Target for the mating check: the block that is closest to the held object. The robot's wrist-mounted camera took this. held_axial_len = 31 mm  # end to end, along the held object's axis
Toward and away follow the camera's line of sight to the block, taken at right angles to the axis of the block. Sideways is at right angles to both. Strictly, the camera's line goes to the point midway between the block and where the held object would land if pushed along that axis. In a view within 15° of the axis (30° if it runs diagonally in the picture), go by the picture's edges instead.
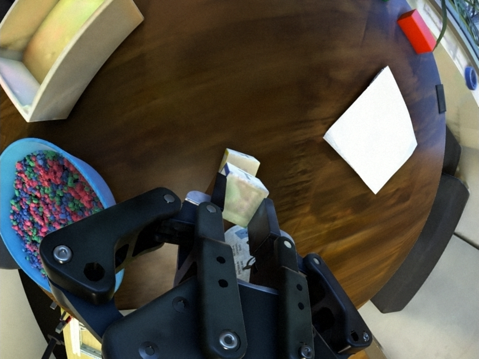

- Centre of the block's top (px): (239, 173)

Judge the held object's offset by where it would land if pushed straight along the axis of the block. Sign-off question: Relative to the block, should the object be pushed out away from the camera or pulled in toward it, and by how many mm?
In toward the camera, 1.6 mm

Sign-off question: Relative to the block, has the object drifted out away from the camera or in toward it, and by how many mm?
Out away from the camera, 1.6 mm
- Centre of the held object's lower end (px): (233, 187)
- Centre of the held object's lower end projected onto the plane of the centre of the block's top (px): (230, 179)
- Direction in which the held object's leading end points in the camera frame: [-0.13, -0.27, 0.95]

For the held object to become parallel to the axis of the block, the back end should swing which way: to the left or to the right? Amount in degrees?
0 degrees
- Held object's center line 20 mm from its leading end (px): (236, 195)

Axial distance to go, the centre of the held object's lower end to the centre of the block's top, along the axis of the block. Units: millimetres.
Can't tell exactly at this size: probably 20 to 39 mm. A closer look would settle it.
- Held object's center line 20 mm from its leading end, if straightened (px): (237, 195)

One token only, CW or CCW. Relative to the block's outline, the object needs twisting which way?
CCW

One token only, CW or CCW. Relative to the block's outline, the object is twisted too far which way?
CW
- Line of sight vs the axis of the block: 16 degrees
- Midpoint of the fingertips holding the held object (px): (237, 197)

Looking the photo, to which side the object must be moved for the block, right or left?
Right
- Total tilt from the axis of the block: 1 degree
